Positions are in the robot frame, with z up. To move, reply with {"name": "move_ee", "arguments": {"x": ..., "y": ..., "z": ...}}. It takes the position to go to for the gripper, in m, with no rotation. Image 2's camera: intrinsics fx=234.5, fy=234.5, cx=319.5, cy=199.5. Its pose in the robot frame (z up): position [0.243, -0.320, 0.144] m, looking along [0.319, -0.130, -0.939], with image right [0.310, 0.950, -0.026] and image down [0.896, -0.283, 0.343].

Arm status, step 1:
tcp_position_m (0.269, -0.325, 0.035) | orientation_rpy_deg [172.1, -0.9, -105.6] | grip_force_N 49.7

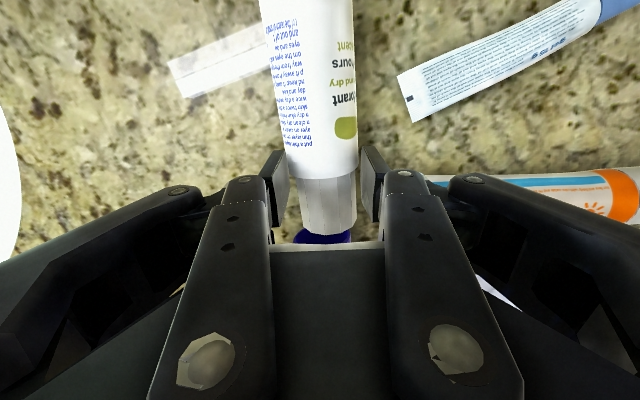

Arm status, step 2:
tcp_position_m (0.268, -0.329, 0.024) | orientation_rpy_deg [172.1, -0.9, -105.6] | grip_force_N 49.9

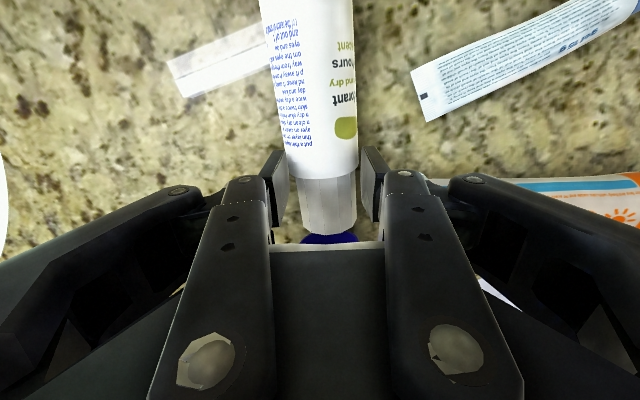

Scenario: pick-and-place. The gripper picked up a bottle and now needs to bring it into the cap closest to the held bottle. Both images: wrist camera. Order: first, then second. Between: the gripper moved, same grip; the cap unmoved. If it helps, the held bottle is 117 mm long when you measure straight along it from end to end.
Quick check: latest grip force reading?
49.9 N
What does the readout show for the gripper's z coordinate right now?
0.024 m
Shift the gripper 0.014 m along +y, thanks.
{"name": "move_ee", "arguments": {"x": 0.268, "y": -0.315, "z": 0.024}}
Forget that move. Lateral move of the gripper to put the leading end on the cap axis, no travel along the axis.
{"name": "move_ee", "arguments": {"x": 0.267, "y": -0.331, "z": 0.028}}
